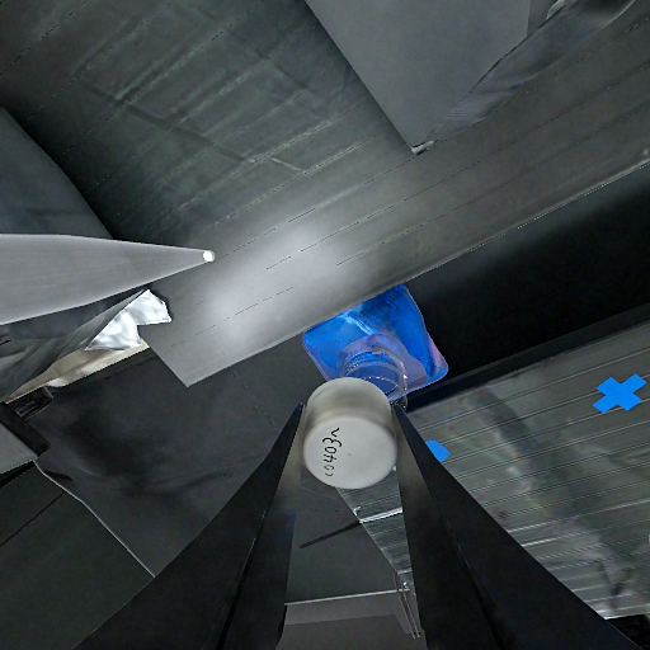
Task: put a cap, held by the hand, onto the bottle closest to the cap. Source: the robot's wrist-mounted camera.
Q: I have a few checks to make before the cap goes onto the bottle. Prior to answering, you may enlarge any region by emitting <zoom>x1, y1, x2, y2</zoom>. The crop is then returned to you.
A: <zoom>210, 300, 430, 520</zoom>
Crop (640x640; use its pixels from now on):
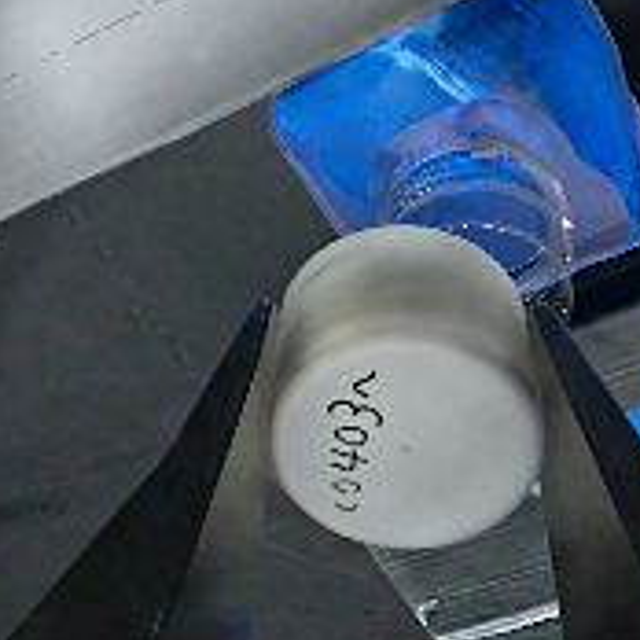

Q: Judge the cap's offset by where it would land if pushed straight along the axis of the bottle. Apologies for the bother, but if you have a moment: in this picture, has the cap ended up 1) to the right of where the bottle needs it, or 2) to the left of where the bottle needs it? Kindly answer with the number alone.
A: 2

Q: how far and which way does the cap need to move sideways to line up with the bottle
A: 11.8 mm right

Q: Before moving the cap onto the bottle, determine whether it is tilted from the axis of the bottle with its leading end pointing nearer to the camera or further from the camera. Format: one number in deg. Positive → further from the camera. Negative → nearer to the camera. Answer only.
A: 2

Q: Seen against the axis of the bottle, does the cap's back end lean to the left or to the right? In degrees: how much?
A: Right, 3 degrees

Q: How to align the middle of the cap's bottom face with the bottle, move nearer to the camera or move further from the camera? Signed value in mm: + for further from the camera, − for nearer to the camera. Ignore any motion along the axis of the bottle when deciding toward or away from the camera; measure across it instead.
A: -0.3

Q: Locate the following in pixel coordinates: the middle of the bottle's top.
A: (472, 306)

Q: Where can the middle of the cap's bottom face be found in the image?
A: (401, 331)

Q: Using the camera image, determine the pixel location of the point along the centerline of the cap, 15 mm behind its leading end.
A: (404, 395)

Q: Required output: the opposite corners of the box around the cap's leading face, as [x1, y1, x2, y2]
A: [279, 224, 526, 429]

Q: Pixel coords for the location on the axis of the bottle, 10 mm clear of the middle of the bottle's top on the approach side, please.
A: (474, 345)

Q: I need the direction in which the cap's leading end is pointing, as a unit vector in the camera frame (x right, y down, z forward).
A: [0.05, -0.35, 0.94]

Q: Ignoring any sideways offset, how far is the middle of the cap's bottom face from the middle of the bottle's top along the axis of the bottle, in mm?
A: 6.9 mm

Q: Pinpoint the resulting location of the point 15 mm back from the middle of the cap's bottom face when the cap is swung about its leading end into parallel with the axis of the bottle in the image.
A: (398, 397)

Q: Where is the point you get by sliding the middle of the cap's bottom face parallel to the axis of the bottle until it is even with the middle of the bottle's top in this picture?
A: (403, 305)

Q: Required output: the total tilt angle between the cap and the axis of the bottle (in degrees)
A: 4 degrees
